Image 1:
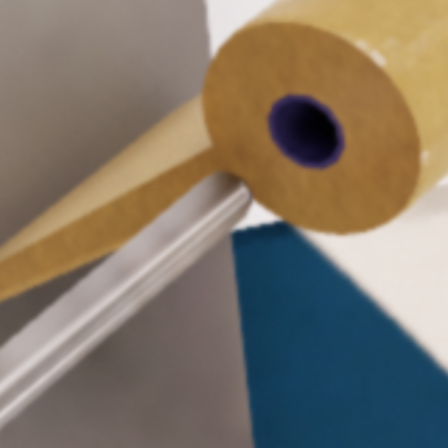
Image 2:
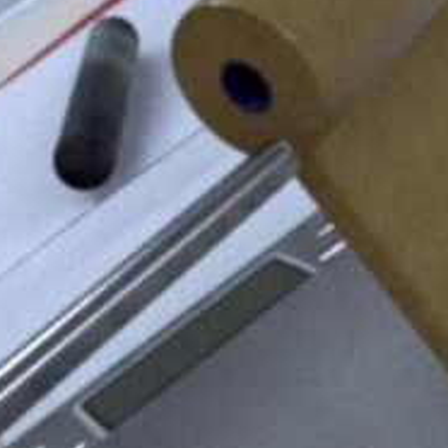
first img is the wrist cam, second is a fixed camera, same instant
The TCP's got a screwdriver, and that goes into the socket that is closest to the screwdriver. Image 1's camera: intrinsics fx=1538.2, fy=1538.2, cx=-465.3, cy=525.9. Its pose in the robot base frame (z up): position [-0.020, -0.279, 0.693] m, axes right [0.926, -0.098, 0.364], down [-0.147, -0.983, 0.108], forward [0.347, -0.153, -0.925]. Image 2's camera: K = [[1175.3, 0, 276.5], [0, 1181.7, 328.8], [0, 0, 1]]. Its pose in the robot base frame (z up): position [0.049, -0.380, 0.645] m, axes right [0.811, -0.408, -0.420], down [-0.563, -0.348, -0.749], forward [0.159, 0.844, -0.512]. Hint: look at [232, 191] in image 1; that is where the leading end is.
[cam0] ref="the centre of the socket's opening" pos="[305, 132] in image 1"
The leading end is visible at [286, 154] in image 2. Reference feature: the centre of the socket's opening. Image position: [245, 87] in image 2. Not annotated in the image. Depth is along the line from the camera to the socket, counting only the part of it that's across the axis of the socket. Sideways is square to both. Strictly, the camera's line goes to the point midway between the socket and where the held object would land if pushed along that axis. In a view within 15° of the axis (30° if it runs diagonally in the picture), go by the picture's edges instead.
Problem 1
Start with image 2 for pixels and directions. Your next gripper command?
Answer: Tilt the screwdriver's tail end 6° to the right, pivoting on its leading end. Move the screwdriver 0.0073 m to the left and 0.0005 m toward the viewer. Then push it straight in.
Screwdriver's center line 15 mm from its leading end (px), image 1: [114, 290]
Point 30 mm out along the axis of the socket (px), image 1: [25, 360]
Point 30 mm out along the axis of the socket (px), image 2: [54, 284]
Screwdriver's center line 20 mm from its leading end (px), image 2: [154, 267]
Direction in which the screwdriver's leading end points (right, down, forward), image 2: [0.59, -0.58, 0.57]
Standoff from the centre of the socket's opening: 0.0021 m
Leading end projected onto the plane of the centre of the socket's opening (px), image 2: [297, 142]
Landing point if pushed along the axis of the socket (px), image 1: [250, 176]
